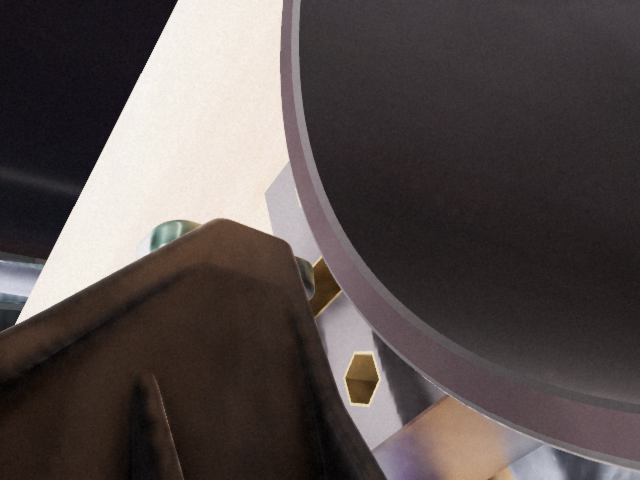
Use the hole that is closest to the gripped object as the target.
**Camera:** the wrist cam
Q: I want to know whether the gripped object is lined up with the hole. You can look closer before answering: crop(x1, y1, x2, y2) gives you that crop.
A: crop(60, 120, 420, 480)
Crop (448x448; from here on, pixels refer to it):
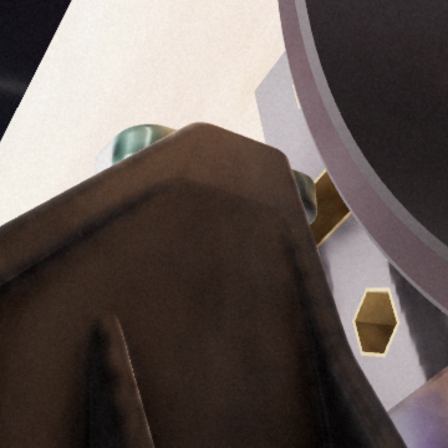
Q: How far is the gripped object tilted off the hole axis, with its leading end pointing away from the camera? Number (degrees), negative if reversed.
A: 2
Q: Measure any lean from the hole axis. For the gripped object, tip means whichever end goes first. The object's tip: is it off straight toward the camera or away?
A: Away, by 2°.
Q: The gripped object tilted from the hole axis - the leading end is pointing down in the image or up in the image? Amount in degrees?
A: 6° down
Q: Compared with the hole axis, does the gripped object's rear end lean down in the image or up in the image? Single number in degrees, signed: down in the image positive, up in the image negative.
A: -6
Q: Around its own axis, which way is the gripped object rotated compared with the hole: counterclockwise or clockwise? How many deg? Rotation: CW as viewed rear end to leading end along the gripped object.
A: 9° clockwise
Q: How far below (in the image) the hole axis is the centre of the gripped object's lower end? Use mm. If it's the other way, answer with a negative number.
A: 4.4
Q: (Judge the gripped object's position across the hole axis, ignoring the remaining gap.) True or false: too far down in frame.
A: True
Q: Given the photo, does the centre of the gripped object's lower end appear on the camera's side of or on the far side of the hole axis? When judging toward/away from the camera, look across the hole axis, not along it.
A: Camera's side
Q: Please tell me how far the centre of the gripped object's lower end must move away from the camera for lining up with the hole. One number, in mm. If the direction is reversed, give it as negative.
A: 2.9
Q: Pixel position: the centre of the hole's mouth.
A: x=339, y=188
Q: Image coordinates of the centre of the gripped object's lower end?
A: x=299, y=217
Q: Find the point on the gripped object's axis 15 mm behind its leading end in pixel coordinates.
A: x=192, y=184
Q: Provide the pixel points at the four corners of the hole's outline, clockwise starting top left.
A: x=366, y=127, x=381, y=178, x=313, y=248, x=301, y=198
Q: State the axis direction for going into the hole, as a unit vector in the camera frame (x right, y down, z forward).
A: [0.82, 0.19, 0.53]
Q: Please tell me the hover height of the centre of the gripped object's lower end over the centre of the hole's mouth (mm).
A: 6.9
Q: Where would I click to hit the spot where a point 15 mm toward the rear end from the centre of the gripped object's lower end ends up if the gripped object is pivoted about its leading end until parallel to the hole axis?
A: x=187, y=197
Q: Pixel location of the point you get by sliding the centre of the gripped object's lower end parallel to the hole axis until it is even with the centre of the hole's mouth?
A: x=345, y=225
